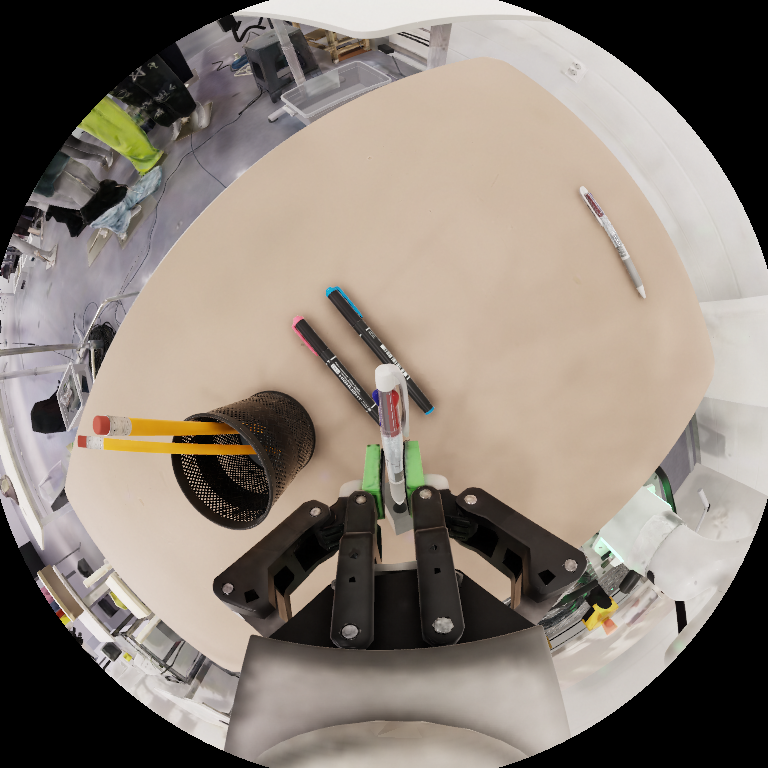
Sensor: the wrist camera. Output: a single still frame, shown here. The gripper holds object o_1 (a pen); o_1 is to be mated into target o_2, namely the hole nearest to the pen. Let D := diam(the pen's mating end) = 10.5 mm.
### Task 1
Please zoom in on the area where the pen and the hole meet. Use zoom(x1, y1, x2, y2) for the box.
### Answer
zoom(340, 450, 440, 550)
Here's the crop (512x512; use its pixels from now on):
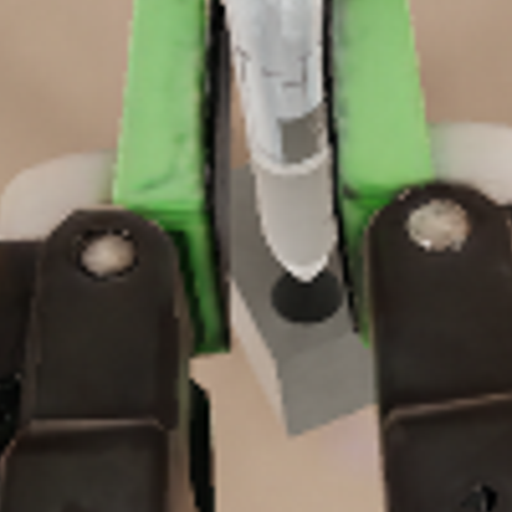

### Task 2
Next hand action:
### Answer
Tilt the pen's back end 15° away from the viewer, pivoting on its leading end. Move the pen 3 mm toward the viewer. Then slide it straight in.

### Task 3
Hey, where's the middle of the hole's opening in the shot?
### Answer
[306, 295]

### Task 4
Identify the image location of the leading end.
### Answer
[306, 270]

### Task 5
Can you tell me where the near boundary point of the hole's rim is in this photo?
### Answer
[311, 324]

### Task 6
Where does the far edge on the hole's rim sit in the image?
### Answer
[302, 266]

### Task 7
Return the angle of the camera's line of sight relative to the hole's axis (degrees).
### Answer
34

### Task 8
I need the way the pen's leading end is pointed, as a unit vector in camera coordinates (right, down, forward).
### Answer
[0.09, 0.70, 0.71]

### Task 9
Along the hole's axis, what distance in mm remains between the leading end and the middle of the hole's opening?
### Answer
2 mm

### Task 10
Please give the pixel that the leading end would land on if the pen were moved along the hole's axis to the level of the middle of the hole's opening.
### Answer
[307, 278]

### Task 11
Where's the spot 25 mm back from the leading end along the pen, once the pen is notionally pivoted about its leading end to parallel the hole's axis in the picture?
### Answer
[292, 172]
